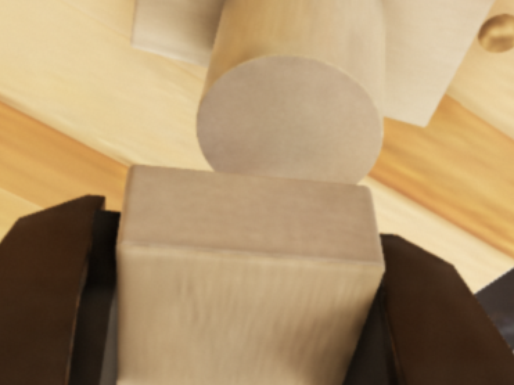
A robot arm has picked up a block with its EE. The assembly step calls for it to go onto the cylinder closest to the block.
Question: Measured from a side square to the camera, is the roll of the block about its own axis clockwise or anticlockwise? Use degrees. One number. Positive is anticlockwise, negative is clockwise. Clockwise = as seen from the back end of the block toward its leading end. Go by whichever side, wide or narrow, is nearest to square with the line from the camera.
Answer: -7
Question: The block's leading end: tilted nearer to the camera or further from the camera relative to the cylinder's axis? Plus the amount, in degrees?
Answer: further, 6°
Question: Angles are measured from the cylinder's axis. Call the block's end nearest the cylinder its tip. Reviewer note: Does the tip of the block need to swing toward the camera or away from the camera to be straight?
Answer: The tip needs to swing 6° toward the camera.
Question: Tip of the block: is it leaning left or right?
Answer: Left.
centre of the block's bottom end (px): (237, 263)
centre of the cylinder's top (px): (287, 137)
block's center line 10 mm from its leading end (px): (237, 317)
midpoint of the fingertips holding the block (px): (237, 288)
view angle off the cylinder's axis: 40°
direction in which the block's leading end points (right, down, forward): [-0.01, -0.75, 0.66]
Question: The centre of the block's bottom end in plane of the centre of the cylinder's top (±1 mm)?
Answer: no
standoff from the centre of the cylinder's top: 27 mm
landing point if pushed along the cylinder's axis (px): (259, 134)
